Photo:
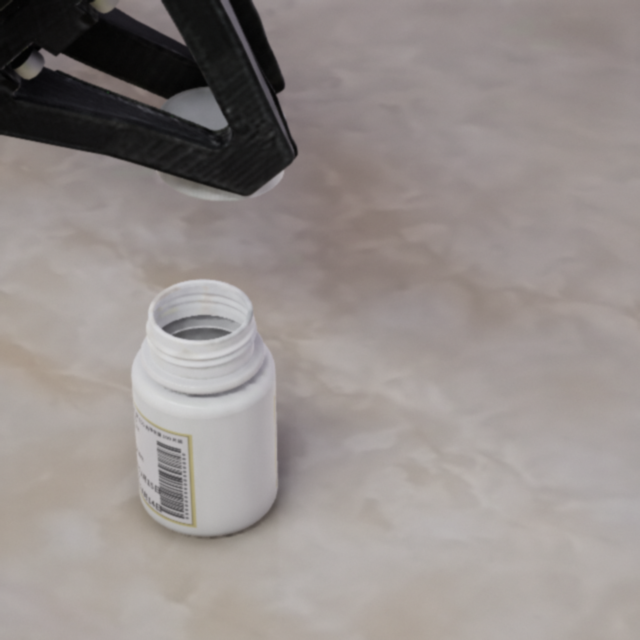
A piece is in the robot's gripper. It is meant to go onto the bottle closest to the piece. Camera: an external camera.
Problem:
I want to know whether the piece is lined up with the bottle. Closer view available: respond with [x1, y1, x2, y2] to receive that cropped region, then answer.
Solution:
[50, 70, 360, 380]
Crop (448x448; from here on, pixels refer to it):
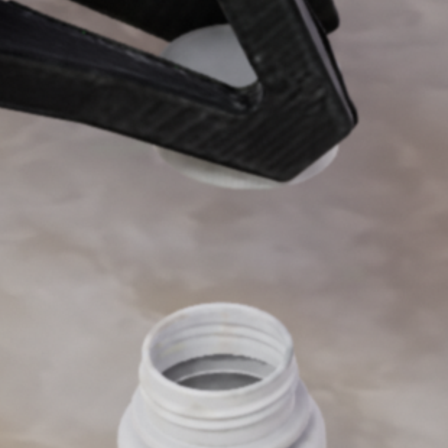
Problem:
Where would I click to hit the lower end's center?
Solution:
[245, 139]
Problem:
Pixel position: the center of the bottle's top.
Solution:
[217, 347]
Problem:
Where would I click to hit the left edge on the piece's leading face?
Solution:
[151, 137]
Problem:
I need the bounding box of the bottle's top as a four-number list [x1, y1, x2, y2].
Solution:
[143, 301, 292, 394]
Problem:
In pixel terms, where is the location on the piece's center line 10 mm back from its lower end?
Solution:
[248, 84]
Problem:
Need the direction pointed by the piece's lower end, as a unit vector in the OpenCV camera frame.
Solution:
[-0.07, 0.81, 0.58]
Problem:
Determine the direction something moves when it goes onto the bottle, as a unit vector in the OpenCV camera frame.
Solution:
[0.00, 0.79, 0.62]
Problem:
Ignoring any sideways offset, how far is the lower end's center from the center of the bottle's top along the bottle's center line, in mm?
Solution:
38.7 mm
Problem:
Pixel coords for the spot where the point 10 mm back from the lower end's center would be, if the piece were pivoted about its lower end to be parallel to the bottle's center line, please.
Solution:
[243, 85]
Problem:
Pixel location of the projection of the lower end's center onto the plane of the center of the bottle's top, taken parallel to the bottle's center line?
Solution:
[252, 338]
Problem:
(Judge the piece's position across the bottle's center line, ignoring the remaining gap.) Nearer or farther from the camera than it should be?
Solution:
farther
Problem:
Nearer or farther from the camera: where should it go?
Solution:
nearer
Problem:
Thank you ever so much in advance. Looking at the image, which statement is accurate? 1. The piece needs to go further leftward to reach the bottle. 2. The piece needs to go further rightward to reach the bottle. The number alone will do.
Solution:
1
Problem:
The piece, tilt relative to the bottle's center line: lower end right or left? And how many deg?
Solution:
Left, 4°
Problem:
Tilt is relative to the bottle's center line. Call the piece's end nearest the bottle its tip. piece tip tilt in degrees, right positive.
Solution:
-4
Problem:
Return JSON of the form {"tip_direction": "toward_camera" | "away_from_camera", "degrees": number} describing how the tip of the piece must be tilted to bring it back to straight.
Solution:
{"tip_direction": "away_from_camera", "degrees": 2}
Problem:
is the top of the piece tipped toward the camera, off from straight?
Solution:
no
